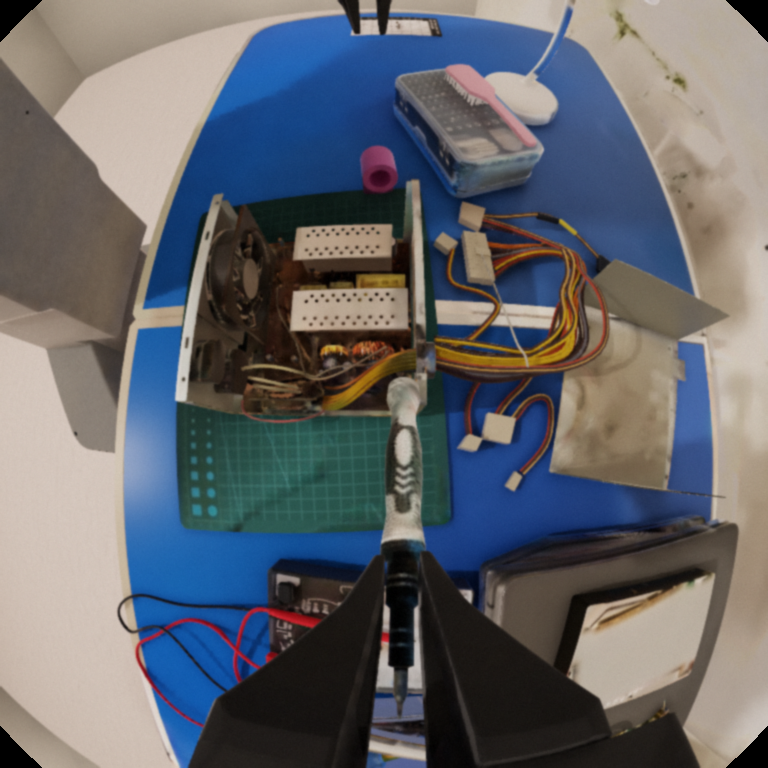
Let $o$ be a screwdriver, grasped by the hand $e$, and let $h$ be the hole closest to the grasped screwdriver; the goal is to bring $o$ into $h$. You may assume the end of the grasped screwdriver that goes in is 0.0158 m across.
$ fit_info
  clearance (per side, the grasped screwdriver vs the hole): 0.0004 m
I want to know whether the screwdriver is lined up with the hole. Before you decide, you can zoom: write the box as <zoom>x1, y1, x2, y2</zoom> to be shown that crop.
<zoom>120, 140, 560, 580</zoom>
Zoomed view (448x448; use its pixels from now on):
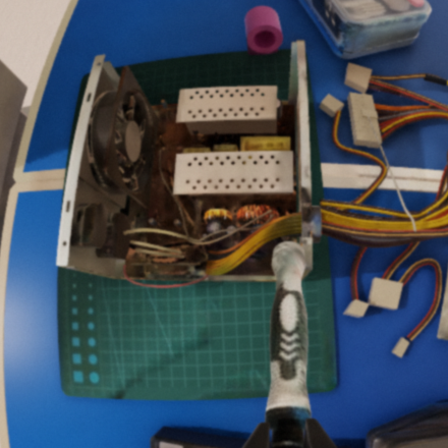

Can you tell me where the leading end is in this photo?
(288, 251)

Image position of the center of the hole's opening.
(264, 39)

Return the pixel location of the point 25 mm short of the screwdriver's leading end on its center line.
(288, 292)

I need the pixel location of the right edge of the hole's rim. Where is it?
(276, 37)

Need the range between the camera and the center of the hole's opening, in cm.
28.6 cm

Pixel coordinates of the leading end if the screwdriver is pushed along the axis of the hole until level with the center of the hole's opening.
(259, 38)

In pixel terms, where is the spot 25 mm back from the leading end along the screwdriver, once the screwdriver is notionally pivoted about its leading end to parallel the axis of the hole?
(295, 302)

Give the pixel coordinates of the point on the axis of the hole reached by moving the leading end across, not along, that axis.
(297, 252)

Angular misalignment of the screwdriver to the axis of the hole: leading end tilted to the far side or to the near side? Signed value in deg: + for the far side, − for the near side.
24

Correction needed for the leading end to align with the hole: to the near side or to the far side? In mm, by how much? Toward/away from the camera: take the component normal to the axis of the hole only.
2 mm to the far side

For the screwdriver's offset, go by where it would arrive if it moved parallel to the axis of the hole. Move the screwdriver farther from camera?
Yes

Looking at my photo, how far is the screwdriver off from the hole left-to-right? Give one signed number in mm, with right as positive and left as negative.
-4 mm

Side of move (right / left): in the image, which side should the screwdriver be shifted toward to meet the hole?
Right

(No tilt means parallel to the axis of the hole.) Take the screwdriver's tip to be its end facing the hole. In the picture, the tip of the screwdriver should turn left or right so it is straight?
left

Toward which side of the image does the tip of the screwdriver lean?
Right
